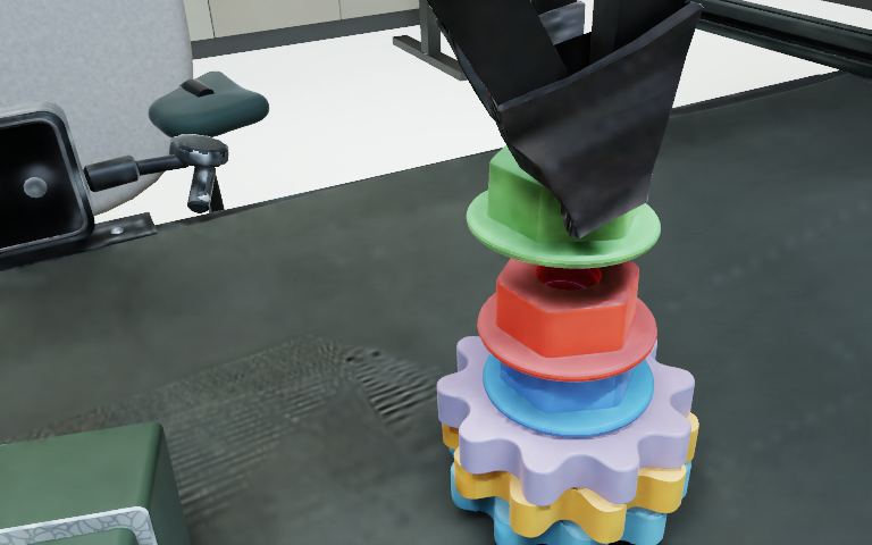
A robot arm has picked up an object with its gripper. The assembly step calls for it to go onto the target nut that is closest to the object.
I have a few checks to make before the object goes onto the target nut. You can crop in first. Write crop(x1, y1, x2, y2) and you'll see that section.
crop(400, 90, 710, 400)
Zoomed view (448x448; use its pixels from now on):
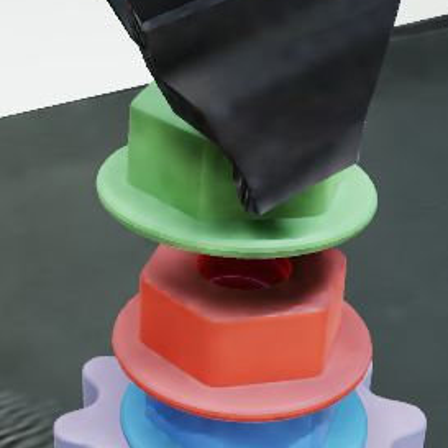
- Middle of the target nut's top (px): (244, 262)
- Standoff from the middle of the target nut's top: 9.8 mm
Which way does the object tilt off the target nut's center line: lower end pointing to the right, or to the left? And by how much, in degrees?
Left, 2°
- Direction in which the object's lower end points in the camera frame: [0.00, 0.87, 0.49]
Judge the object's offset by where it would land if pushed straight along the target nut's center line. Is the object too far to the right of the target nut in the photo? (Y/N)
N
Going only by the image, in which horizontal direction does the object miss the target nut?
Leftward
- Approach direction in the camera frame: [0.03, 0.86, 0.52]
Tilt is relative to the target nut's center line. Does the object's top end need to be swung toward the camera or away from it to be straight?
The top end needs to be swung toward the camera.
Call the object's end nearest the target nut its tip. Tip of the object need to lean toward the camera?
No
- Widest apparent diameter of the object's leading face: 279 px
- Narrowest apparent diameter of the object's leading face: 119 px
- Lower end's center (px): (233, 196)
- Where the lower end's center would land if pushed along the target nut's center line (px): (229, 262)
